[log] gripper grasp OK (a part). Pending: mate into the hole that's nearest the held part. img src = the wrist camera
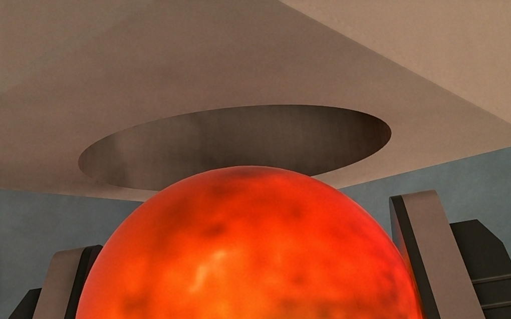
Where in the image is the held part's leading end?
x=224, y=168
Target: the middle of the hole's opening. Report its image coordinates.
x=237, y=157
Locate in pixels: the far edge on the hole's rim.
x=238, y=188
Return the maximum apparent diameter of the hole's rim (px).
315 px
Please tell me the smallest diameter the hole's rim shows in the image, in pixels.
81 px
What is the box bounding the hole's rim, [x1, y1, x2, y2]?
[77, 104, 391, 191]
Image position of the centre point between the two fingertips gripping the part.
x=253, y=276
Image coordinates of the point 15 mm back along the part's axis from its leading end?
x=240, y=272
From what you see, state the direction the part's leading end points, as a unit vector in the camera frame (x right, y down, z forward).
[-0.15, -0.99, 0.02]
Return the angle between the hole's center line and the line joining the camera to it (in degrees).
75.5°
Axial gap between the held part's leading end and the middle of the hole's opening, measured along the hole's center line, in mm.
4.9 mm
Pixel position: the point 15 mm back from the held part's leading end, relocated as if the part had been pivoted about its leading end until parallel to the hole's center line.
x=234, y=274
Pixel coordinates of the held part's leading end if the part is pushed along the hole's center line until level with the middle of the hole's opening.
x=221, y=135
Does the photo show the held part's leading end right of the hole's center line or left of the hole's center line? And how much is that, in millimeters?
left, 2.1 mm
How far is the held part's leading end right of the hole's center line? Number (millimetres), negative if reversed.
-2.1
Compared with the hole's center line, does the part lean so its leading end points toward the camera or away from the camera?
toward
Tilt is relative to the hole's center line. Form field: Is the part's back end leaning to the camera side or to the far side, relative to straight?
The back end leans 12.8° to the far side.
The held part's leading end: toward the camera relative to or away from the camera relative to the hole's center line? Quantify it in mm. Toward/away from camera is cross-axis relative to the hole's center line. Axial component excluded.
toward, 13.9 mm
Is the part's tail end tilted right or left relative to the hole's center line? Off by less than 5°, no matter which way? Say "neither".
neither
